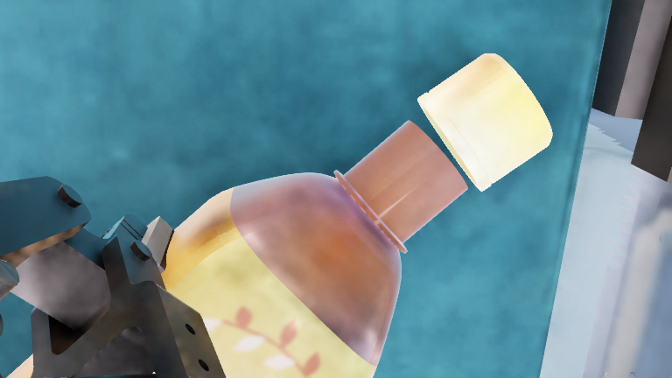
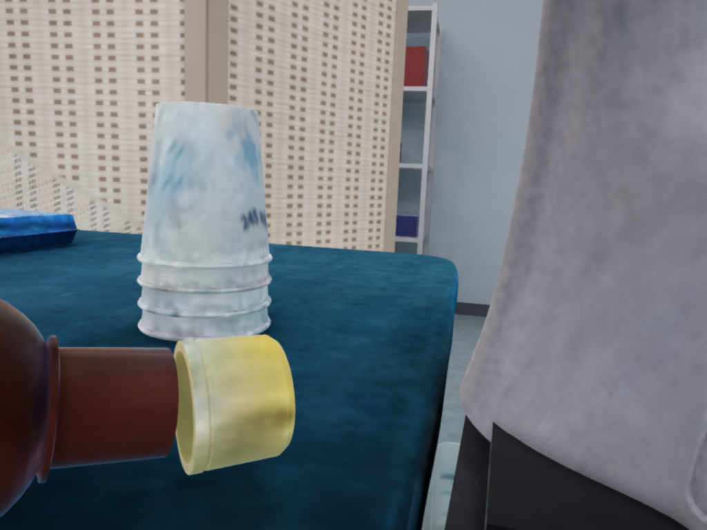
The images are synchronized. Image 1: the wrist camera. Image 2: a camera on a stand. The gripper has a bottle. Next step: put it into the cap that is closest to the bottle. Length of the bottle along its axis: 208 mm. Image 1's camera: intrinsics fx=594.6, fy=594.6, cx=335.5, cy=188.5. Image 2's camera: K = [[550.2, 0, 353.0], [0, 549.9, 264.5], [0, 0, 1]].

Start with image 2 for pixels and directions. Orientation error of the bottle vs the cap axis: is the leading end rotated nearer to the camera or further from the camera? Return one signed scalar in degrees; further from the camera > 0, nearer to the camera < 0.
7
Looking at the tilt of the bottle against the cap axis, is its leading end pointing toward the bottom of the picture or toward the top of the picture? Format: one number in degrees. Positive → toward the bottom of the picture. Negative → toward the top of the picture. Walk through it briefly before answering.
Leading end at [164, 401]
20 mm back along its center line: [69, 406]
If it were straight, that would be at [68, 414]
The difference has a component of 7.6 px toward the top of the picture
At about 4.74 px/mm, that's 7.6 / 4.74 = 1.6 mm
Its rear end leans asin(1.6 / 20) = 5° that way, so its leading end points toward the bottom of the picture
Final answer: 5
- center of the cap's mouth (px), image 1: [449, 145]
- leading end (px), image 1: [437, 154]
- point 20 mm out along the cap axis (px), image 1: [389, 185]
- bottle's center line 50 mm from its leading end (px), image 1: [301, 272]
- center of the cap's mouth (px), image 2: [182, 406]
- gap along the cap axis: 4.0 mm
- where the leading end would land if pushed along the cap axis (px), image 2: [182, 398]
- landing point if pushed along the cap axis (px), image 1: [450, 146]
